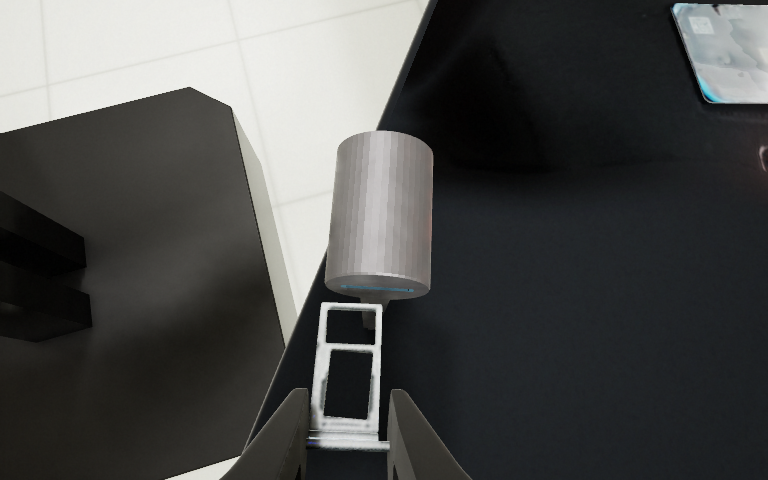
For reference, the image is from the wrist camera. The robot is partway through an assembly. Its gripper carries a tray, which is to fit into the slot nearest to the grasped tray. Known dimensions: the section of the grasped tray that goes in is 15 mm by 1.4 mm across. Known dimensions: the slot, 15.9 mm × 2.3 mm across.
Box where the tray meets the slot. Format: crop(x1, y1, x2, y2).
crop(150, 200, 430, 480)
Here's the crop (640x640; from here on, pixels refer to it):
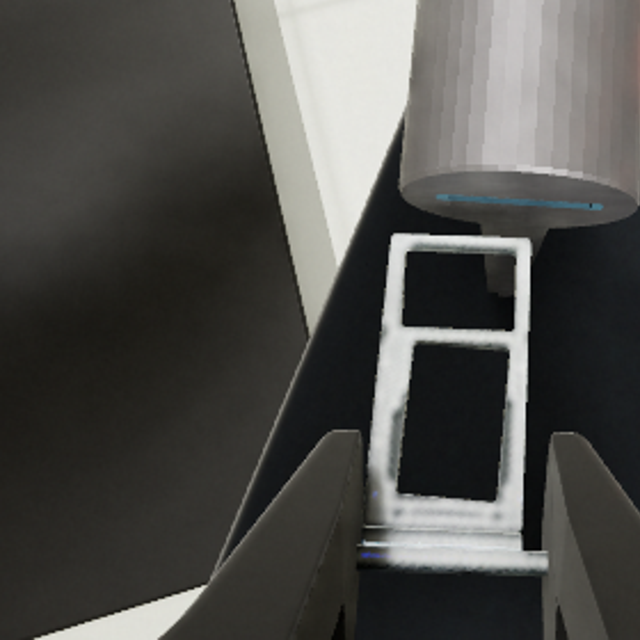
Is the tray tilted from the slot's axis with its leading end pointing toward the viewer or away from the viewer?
Away
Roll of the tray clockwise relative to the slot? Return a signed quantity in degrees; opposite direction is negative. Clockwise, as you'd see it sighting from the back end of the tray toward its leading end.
1
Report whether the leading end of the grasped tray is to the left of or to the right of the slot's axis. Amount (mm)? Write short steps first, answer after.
Leading end at (461, 236), slot at (519, 202)
Gap along the axis ≈ 4.8 mm
Pushed straight in, it lands at (464, 191)
Its miss has a component of 55.1 px to the left
Scale that way ≈ 9.23 px/mm
Offset = 55.1 / 9.23 = 6.0 mm
Final answer: Left, 6.0 mm
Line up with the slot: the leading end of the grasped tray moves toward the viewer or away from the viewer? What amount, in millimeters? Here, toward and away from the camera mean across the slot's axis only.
Away, 3.1 mm
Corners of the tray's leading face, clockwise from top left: (391, 231), (530, 237), (529, 241), (391, 235)
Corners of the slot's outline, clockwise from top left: (446, 194), (592, 204), (590, 209), (447, 199)
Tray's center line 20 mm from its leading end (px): (450, 431)
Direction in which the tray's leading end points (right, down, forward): [0.02, -0.89, 0.45]
